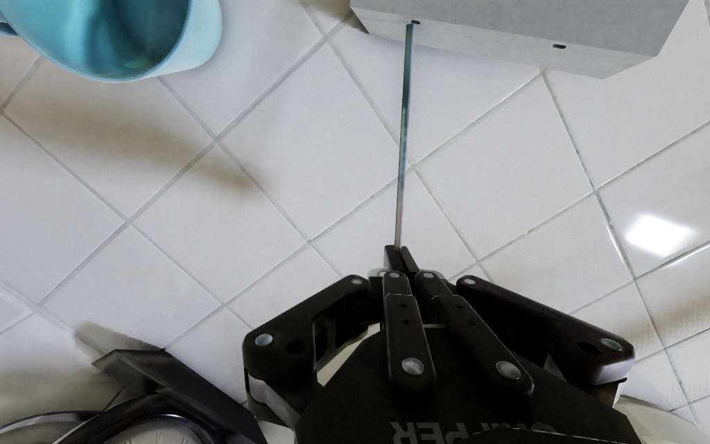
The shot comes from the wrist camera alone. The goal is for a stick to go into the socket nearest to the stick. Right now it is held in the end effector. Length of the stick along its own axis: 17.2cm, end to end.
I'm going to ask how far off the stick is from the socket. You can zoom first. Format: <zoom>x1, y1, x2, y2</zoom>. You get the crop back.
<zoom>360, 0, 460, 100</zoom>
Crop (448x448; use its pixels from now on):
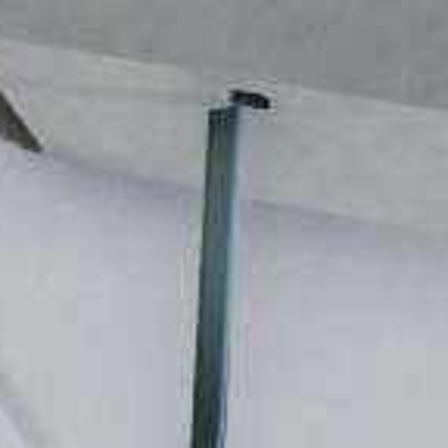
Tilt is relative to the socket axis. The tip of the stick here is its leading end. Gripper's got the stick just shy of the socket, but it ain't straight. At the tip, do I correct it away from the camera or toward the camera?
Toward
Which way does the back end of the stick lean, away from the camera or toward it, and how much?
Toward the camera, 13 degrees.
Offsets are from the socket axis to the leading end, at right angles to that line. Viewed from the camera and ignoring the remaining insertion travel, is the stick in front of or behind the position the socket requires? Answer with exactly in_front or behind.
behind
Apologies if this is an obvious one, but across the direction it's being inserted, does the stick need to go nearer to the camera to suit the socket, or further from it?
nearer
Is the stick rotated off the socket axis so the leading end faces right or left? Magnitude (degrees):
left, 13°
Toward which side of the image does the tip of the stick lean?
Left
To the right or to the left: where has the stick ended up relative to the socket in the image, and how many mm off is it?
To the left, 2 mm
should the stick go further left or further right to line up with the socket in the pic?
further right
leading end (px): [226, 113]
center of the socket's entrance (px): [245, 99]
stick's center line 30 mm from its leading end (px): [211, 373]
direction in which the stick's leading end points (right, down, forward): [0.03, -0.99, -0.12]
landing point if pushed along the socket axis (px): [229, 101]
